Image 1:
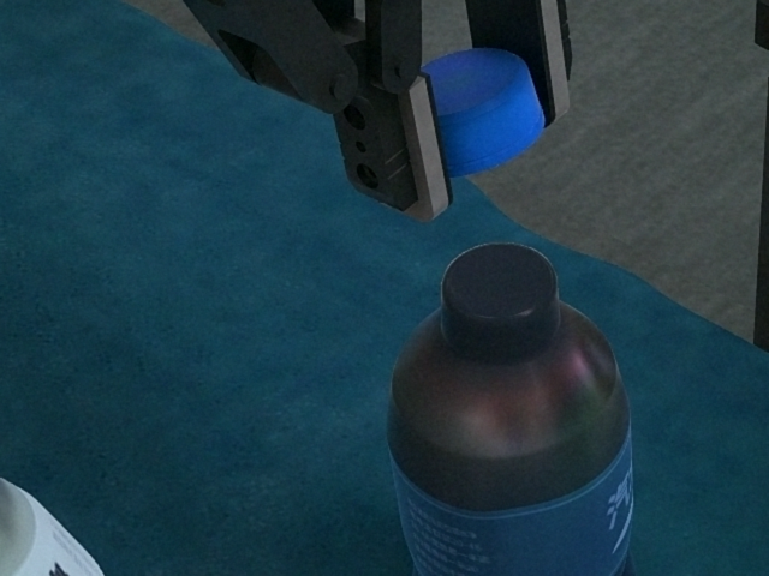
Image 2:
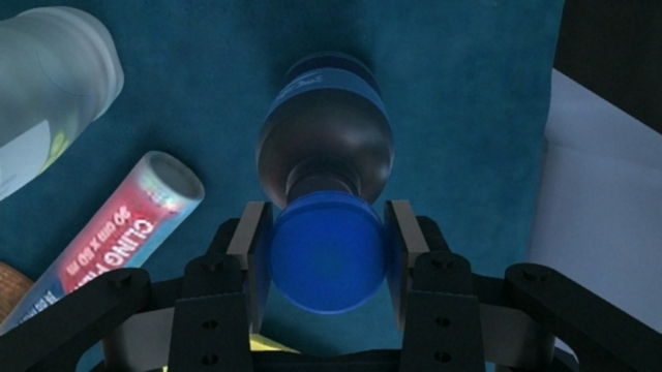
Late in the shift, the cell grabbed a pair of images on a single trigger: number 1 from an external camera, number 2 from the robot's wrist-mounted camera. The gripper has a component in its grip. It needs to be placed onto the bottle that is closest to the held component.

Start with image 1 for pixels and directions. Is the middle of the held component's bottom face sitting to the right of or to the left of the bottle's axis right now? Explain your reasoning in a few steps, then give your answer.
Leading end at (471, 138), bottle at (499, 278)
Gap along the axis ≈ 38.1 mm
Pushed straight on, it lands at (478, 260)
Its miss has a component of 19.5 px to the left
Scale that way ≈ 4.23 px/mm
Offset = 19.5 / 4.23 = 4.6 mm
Final answer: Left
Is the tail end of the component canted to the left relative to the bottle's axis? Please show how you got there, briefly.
Leading end at (471, 138)
10 mm back along its center line: (459, 100)
If it were straight, that would be at (469, 103)
The difference has a component of 9.5 px to the left
At about 4.48 px/mm, that's 9.5 / 4.48 = 2.1 mm
Its tail end leans asin(2.1 / 10) = 12° that way, so its leading end points to the right
Final answer: Yes
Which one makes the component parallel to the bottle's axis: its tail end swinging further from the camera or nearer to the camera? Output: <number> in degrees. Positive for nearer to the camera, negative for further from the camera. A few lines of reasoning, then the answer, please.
If it were straight, the component would be seen about 50° from end-on
It's seen about 63° from end-on
Its tail end leans 63 - 50 = 13° further from the camera, so its leading end points nearer to the camera
Final answer: 13
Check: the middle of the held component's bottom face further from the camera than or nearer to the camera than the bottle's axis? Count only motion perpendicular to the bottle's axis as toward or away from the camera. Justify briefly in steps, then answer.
Image 1: leading end at (471, 138), bottle at (499, 278)
Image 2: leading end at (328, 243), bottle at (323, 205)
Let g be the gap along the axis, d the offset away from image 1's camera, and s the offset to the right in image 1
s ≈ -4.6 mm
In image 1 it looks 32.0 mm out along the axis: 0.72 g + 0.69 d = 32.0
In image 2 it looks 11.3 mm out along the axis: 0.48 g - 0.61 d + 0.63 s = 11.3
Solving: g = 38.1 mm, d = 6.7 mm
Final answer: Further
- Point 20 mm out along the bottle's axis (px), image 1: (495, 215)
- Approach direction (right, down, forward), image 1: [0.07, 0.72, 0.69]
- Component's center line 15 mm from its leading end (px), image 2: (328, 258)
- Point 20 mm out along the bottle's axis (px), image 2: (323, 234)
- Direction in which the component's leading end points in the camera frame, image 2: [-0.02, -0.16, 0.99]
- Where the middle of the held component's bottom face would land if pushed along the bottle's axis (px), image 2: (327, 186)
